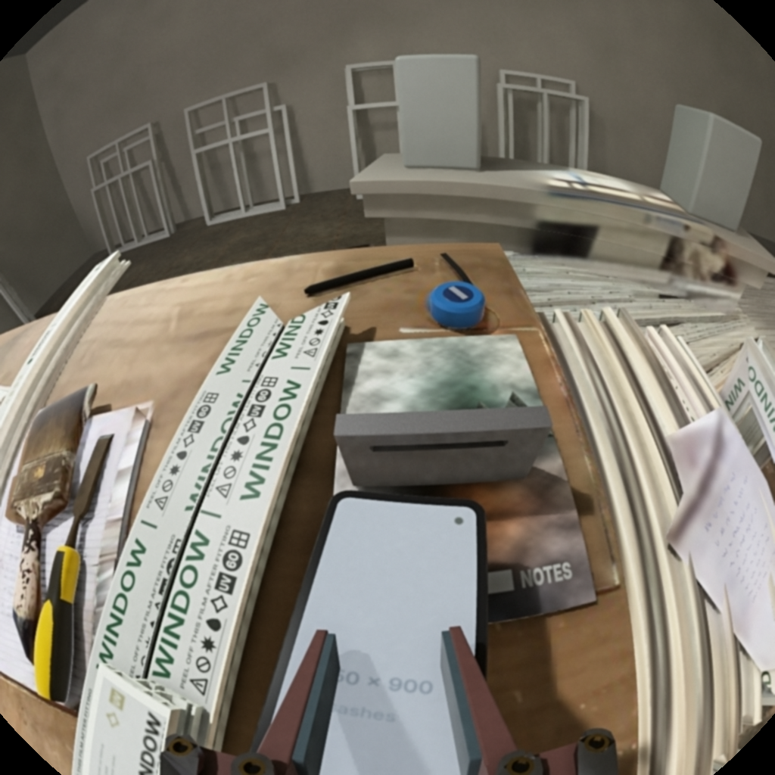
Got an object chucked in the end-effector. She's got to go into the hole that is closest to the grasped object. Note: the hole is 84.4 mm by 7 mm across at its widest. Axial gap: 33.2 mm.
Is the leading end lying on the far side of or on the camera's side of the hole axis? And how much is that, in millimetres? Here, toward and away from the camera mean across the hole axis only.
Camera's side, 2.6 mm
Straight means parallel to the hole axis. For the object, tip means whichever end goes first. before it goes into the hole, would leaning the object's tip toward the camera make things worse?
no
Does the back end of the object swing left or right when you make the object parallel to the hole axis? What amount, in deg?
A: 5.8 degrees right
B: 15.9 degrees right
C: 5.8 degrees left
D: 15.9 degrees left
A
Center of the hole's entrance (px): (439, 446)
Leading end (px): (408, 497)
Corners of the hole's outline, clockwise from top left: (368, 445), (509, 439), (506, 446), (370, 451)
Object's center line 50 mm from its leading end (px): (396, 579)
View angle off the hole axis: 58.8 degrees
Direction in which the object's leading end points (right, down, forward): [0.15, -0.55, 0.82]
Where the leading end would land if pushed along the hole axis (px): (407, 446)
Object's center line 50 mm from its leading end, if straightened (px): (408, 588)
